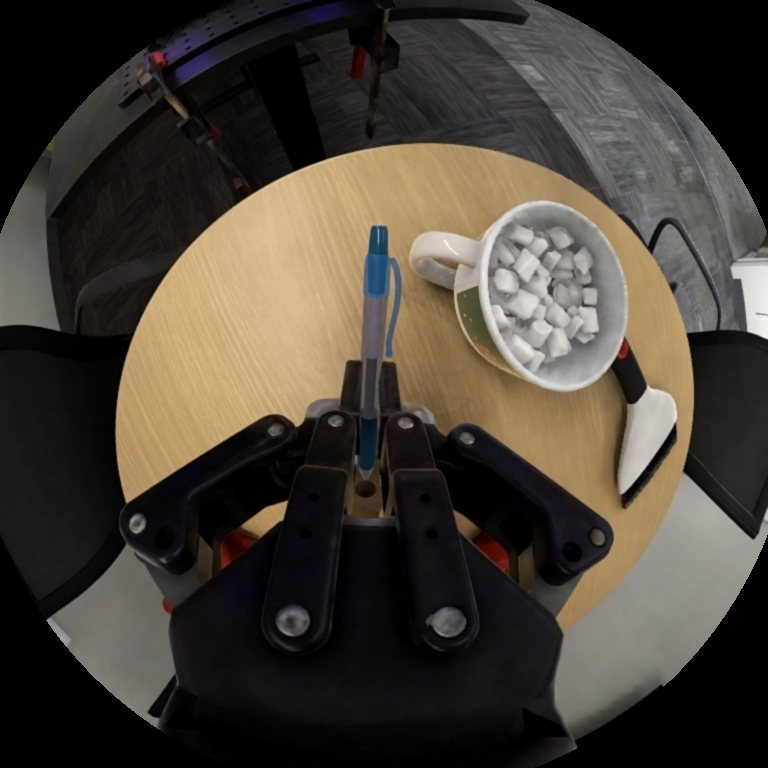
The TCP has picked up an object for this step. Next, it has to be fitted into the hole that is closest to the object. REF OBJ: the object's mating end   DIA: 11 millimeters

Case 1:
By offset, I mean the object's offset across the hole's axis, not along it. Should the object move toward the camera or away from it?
toward
